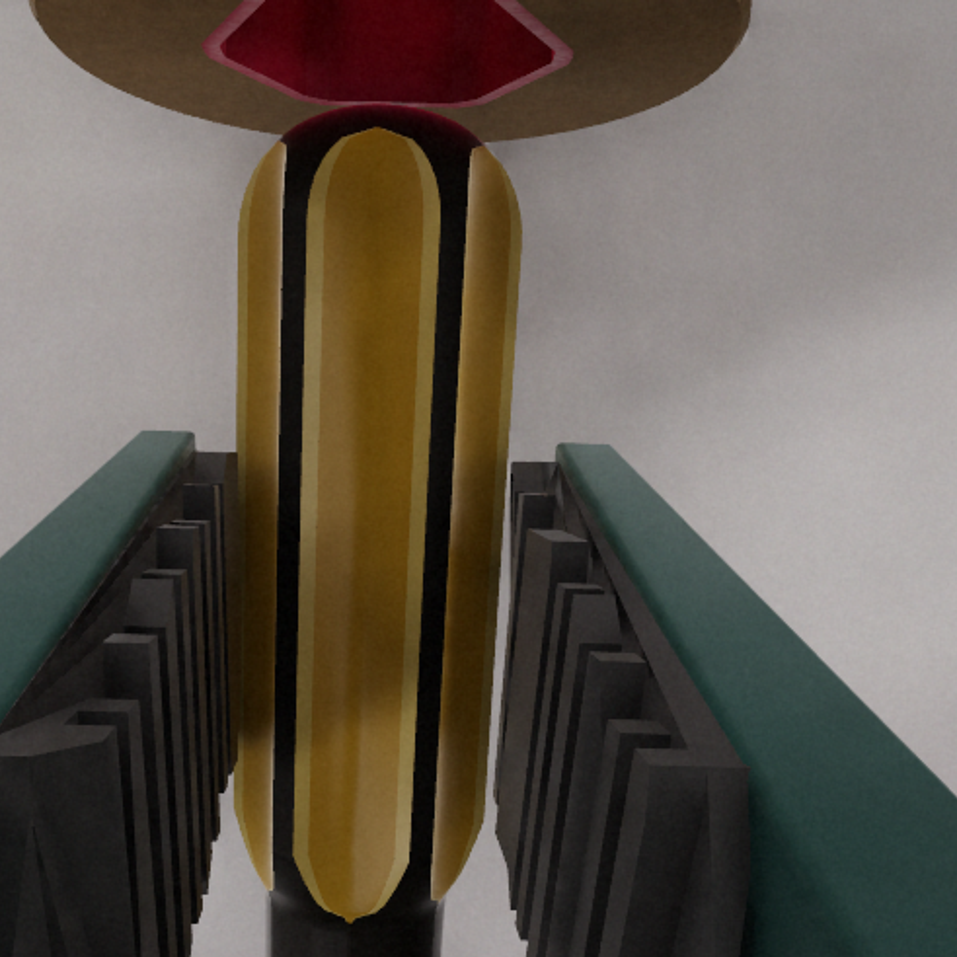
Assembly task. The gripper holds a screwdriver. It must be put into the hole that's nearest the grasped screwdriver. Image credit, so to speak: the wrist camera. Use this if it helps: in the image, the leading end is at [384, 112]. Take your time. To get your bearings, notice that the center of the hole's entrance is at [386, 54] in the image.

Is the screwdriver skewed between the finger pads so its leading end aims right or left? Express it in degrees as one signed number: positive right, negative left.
0
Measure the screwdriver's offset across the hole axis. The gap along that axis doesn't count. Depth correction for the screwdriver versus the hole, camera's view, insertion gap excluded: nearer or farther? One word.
farther
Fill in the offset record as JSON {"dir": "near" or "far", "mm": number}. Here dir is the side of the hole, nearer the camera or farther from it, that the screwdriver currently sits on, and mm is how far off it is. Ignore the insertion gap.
{"dir": "near", "mm": 2.1}
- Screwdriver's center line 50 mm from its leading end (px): [360, 771]
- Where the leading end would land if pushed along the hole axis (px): [386, 43]
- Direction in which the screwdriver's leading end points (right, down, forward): [0.03, -0.98, -0.22]
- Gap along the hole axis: 4.5 mm
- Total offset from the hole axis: 2.1 mm
